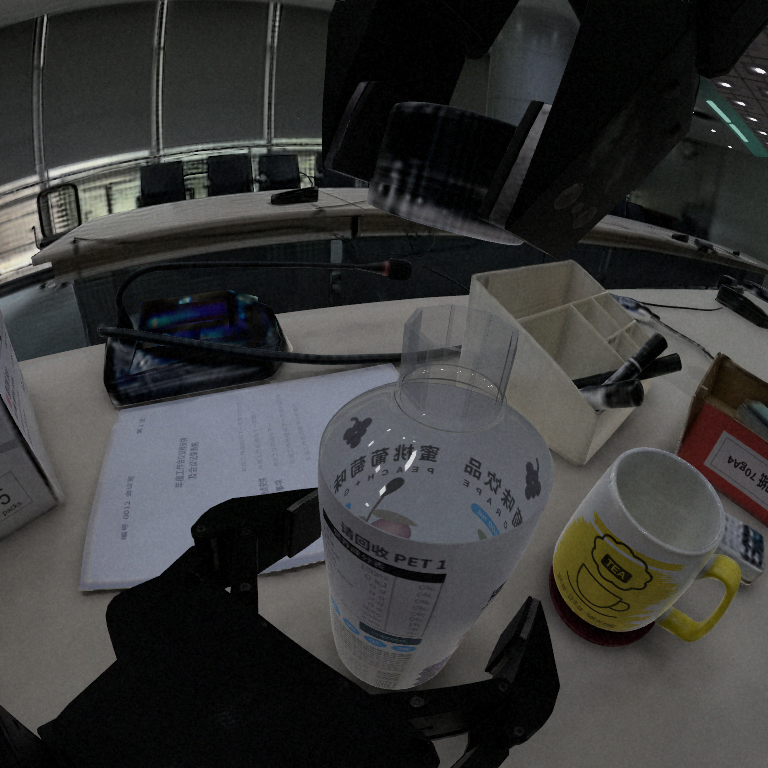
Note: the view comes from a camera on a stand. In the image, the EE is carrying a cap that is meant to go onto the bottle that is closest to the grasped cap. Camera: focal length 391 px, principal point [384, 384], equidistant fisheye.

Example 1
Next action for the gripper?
Tilt the cap's back end 8° left, pivoting on its bottom. Shift the cap 6.8 mm right and 1.5 mm to the far side. Then slide it straight on.
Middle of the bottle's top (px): [463, 326]
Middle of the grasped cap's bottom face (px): [445, 218]
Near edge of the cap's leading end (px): [440, 229]
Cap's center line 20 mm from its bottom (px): [471, 122]
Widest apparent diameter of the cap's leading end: 163 px
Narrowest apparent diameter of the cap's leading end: 20 px
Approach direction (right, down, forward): [-0.06, 0.83, 0.55]
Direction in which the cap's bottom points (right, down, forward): [-0.21, 0.81, 0.55]
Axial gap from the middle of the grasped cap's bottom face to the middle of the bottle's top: 23.3 mm
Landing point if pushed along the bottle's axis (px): [433, 324]
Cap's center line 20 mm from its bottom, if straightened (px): [455, 119]
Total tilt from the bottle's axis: 8°
